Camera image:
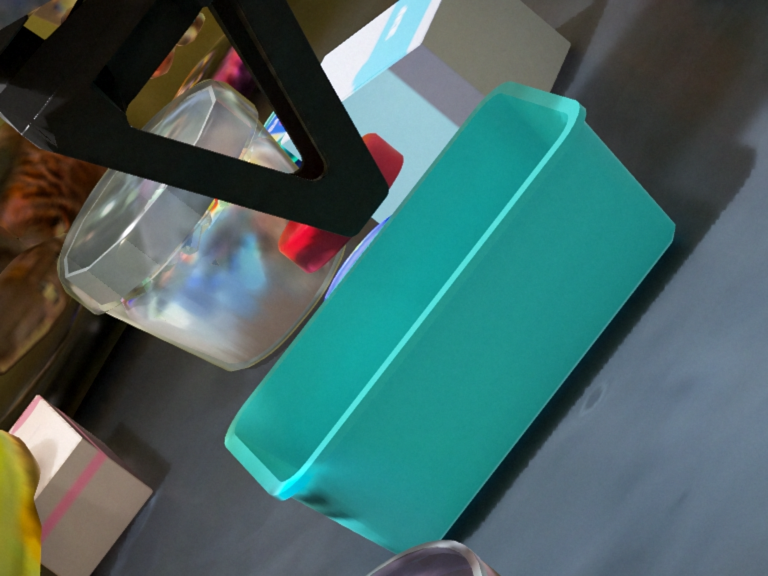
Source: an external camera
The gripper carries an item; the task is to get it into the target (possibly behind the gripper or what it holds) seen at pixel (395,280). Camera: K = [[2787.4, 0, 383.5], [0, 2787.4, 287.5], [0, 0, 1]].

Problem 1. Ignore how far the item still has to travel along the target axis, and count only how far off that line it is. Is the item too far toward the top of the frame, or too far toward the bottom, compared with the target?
Too far toward the top
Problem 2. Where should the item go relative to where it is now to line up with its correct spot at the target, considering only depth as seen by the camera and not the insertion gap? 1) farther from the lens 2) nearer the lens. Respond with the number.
2
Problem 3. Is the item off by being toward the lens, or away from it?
Away from the lens, 28.5 mm.
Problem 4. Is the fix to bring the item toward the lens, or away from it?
Toward the lens, 28.5 mm.
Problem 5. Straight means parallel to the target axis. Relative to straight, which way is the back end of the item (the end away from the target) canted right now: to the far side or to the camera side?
Far side
